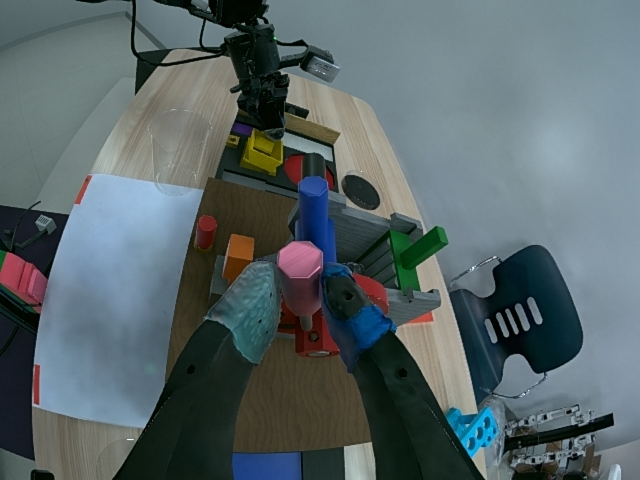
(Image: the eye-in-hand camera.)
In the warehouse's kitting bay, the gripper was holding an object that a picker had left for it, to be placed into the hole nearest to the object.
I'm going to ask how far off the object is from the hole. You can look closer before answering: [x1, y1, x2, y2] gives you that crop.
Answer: [240, 260, 340, 360]
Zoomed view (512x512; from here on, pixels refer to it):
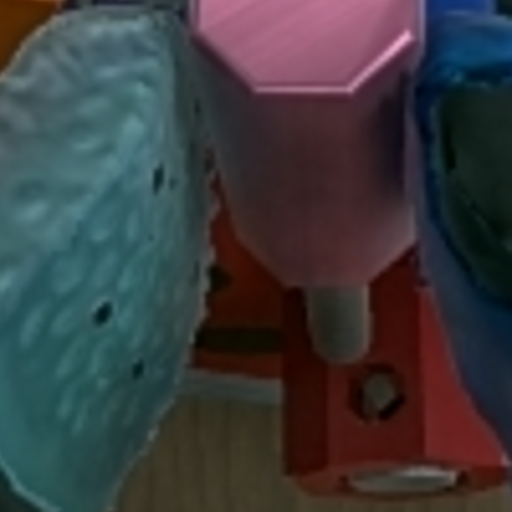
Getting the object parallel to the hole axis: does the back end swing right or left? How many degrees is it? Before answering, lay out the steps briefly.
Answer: Leading end at [342, 343]
50 mm back along its center line: [312, 67]
If it were straight, that would be at [125, 106]
The difference has a component of 179.2 px right
At about 16.98 px/mm, that's 179.2 / 16.98 = 10.6 mm
Its back end leans asin(10.6 / 50) = 12° that way, so its leading end points left
So: 12 degrees left
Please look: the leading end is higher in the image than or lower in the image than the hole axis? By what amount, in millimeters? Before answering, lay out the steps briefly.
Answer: Leading end at [342, 343], hole at [375, 392]
Gap along the axis ≈ 12.2 mm
Pushed straight in, it lands at [373, 376]
Its miss has a component of 15.4 px up in the image
Scale that way ≈ 10.09 px/mm
Offset = 15.4 / 10.09 = 1.5 mm
So: 1.5 mm higher
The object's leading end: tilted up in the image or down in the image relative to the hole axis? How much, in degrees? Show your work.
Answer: Leading end at [342, 343]
50 mm back along its center line: [312, 67]
If it were straight, that would be at [125, 106]
The difference has a component of 33.9 px up in the image
At about 16.14 px/mm, that's 33.9 / 16.14 = 2.1 mm
Its back end leans asin(2.1 / 50) = 2° that way, so its leading end points down in the image
So: 2 degrees down
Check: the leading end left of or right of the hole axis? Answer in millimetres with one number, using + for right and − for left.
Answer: -0.2
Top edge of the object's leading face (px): [342, 319]
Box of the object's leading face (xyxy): [316, 319, 367, 368]
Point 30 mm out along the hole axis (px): [286, 301]
